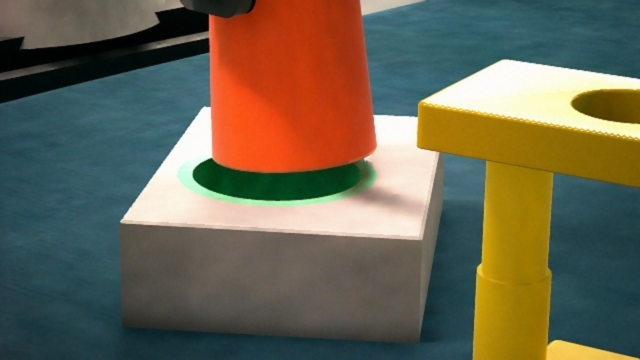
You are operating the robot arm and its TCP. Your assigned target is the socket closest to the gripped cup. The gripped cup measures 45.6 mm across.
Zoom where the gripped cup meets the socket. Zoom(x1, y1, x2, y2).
zoom(130, 0, 470, 340)
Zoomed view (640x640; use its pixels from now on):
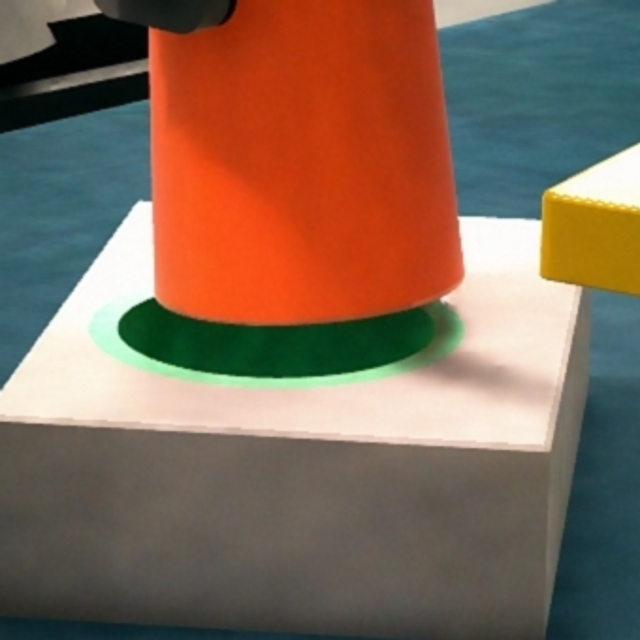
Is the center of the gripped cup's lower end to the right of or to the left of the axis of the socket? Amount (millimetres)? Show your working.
Lower end at [309, 284], socket at [277, 326]
Gap along the axis ≈ 4.6 mm
Pushed straight in, it lands at [309, 314]
Its miss has a component of 32.4 px to the right
Scale that way ≈ 6.84 px/mm
Offset = 32.4 / 6.84 = 4.7 mm
Final answer: 4.7 mm right
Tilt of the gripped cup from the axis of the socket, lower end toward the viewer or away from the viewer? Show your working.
Lower end at [309, 284]
30 mm back along its center line: [296, 83]
If it were straight, that would be at [311, 85]
The difference has a component of 2.5 px away from the viewer
At about 1.63 px/mm, that's 2.5 / 1.63 = 1.5 mm
Its upper end leans asin(1.5 / 30) = 3° that way, so its lower end points toward the viewer
Final answer: Toward
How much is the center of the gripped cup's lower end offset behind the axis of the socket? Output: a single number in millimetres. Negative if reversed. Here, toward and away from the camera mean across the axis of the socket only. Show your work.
Lower end at [309, 284], socket at [277, 326]
Gap along the axis ≈ 4.6 mm
Pushed straight in, it lands at [309, 314]
Its miss has a component of 12.3 px away from the viewer
Scale that way ≈ 2.1 px/mm
Offset = 12.3 / 2.1 = 5.9 mm
Final answer: 5.9
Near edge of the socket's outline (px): [275, 378]
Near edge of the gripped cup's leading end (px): [309, 325]
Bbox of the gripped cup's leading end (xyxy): [154, 247, 464, 326]
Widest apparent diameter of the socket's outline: 318 px
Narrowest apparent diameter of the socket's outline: 98 px
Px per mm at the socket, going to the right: 6.9
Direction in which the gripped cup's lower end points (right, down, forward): [0.06, 0.96, 0.26]
